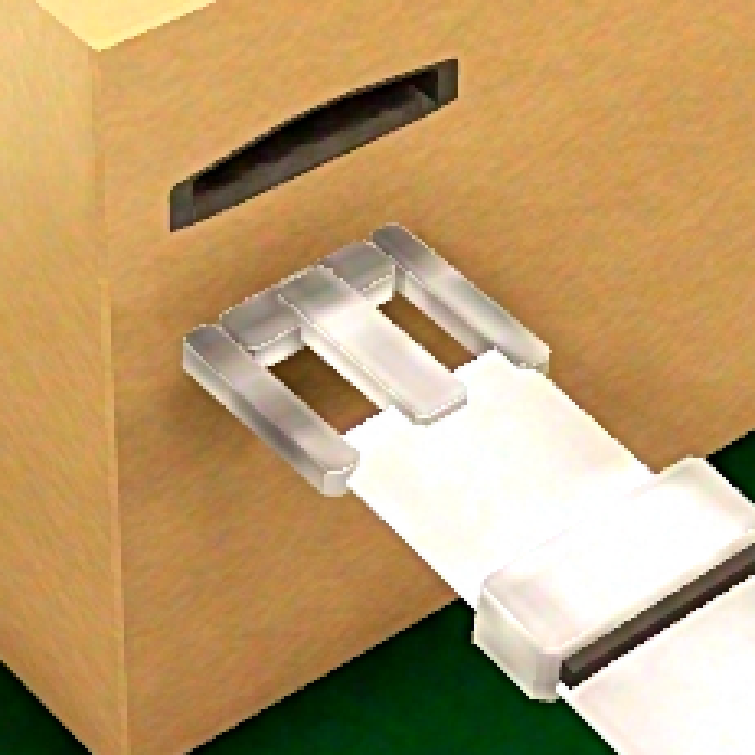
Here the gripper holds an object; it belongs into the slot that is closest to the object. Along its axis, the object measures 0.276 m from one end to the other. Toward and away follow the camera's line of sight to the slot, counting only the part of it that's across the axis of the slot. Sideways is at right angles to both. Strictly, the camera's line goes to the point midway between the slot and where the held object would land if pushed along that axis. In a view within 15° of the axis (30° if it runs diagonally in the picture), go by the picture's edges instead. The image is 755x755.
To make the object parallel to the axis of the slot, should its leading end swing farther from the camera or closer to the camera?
Farther
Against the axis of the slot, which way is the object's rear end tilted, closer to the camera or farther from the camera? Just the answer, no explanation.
Farther
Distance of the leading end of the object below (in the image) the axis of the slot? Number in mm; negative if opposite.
9.4
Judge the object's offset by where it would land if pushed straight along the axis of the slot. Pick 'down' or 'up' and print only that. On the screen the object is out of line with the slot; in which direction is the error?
down
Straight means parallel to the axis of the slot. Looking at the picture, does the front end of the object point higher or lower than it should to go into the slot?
higher
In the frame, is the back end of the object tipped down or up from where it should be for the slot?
down
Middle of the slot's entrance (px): (317, 136)
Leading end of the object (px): (285, 279)
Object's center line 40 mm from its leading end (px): (648, 619)
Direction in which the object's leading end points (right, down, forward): [-0.65, -0.54, 0.54]
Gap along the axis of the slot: 3.5 mm
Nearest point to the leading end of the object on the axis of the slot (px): (346, 160)
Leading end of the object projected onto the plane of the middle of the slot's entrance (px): (256, 255)
